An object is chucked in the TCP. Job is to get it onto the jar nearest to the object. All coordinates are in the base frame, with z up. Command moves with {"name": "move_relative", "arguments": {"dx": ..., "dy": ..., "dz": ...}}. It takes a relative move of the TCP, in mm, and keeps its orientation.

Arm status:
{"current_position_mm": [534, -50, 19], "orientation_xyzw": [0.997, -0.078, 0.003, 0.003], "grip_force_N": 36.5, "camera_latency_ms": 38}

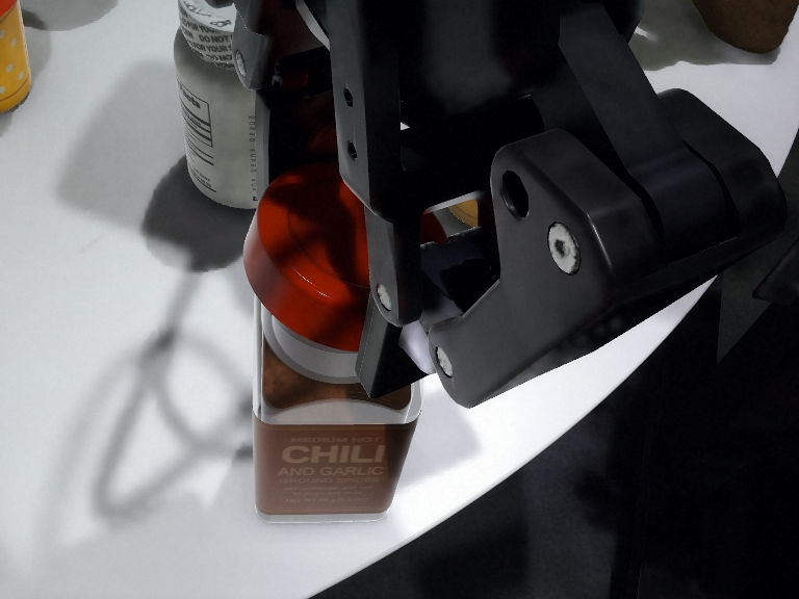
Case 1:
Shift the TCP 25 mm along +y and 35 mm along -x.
{"name": "move_relative", "arguments": {"dx": -35, "dy": 25, "dz": 0}}
